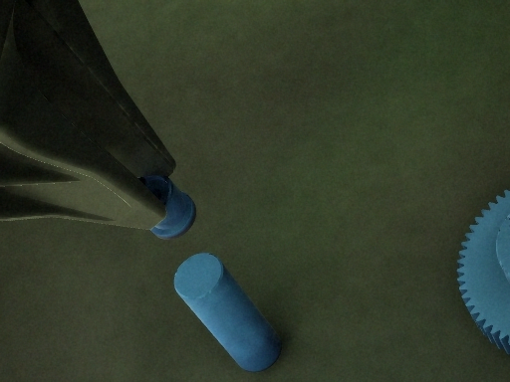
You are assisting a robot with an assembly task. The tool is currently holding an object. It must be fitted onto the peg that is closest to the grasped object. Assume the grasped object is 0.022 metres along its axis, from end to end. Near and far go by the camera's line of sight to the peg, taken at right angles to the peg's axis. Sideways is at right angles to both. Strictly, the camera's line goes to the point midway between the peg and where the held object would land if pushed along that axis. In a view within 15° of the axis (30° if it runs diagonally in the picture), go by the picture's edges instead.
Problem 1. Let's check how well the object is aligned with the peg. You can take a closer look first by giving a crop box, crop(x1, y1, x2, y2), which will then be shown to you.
crop(110, 160, 300, 350)
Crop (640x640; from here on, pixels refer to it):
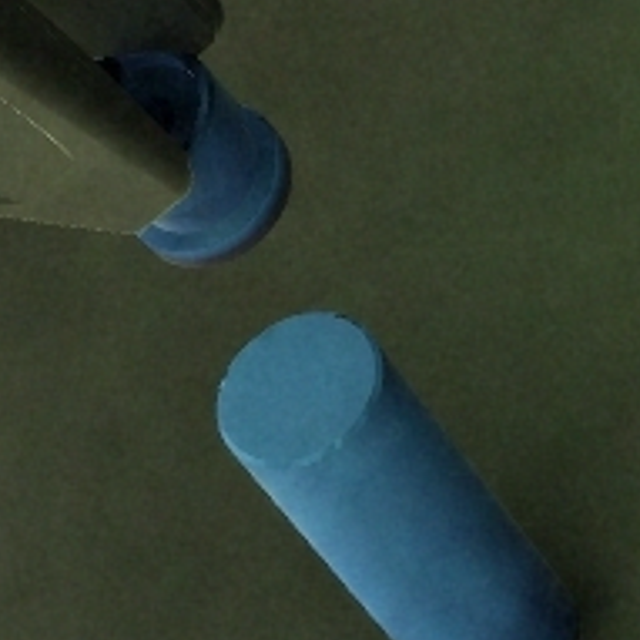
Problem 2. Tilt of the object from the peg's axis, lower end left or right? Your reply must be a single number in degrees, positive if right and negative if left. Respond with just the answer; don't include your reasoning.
4
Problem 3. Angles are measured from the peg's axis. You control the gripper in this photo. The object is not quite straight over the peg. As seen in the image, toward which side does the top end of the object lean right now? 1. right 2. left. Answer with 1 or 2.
2
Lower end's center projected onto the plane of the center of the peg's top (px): (348, 360)
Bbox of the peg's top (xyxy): [214, 308, 379, 466]
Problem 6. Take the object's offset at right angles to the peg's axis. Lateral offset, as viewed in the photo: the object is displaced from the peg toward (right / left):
Right
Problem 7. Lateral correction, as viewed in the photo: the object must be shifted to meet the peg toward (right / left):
Left
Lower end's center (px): (215, 191)
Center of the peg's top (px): (297, 387)
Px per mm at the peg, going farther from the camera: 8.8
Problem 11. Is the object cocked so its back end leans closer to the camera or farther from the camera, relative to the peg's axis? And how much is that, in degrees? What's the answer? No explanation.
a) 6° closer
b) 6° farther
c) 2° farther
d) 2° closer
a
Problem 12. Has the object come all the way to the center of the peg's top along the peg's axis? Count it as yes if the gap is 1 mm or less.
No
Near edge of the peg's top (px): (341, 443)
